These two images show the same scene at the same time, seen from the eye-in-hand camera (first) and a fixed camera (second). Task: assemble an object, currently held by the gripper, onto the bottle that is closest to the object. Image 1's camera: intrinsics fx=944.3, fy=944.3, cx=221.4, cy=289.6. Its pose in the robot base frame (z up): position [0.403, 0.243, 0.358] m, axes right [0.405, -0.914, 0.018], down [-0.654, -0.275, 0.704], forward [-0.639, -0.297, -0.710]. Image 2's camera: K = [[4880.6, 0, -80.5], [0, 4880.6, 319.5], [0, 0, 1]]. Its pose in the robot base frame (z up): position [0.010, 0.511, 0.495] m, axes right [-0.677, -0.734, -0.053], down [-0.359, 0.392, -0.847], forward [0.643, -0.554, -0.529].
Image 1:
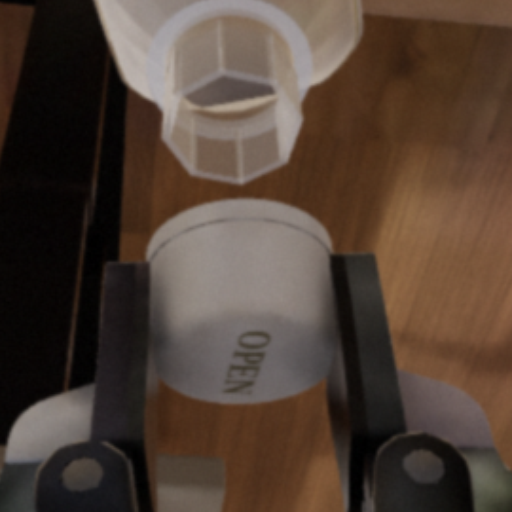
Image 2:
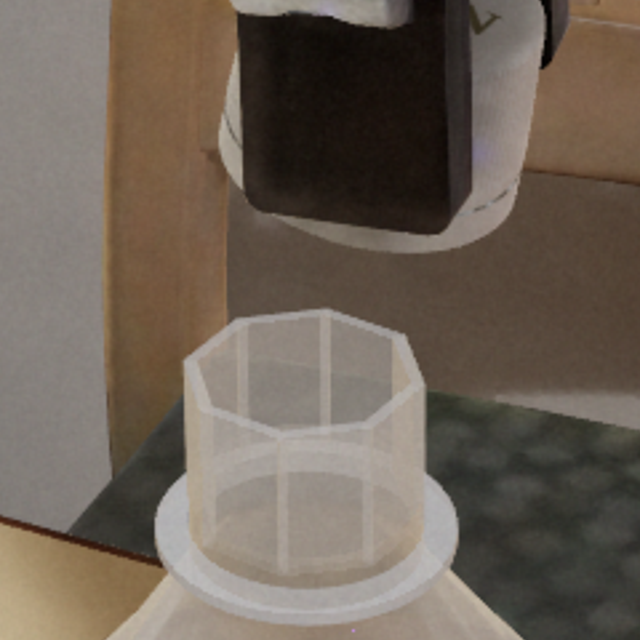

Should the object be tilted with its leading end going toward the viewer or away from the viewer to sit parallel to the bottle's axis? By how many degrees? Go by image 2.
3° toward

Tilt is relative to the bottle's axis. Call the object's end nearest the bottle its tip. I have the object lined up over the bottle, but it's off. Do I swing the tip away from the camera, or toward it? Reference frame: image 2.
Toward the camera.

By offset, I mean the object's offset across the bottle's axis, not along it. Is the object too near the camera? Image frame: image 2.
Yes

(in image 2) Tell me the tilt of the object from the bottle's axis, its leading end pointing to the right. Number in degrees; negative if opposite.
-11

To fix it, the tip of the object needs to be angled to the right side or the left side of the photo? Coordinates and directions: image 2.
It needs to be angled to the right side.

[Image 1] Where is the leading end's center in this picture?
(239, 255)

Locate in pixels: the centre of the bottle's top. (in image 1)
(231, 129)

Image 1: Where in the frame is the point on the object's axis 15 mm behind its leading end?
(243, 331)

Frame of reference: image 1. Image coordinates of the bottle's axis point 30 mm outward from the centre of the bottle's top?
(236, 239)

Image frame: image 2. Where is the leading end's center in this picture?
(366, 164)

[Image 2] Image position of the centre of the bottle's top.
(303, 372)

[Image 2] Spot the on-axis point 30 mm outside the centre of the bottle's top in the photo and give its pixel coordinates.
(300, 126)

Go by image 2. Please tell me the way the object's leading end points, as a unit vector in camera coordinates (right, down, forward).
[-0.13, 0.81, 0.58]

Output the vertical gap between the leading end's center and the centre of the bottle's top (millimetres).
26.4

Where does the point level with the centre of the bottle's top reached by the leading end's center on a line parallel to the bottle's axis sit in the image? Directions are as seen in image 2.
(368, 381)

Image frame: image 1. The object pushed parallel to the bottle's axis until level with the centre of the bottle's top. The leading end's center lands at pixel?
(234, 160)
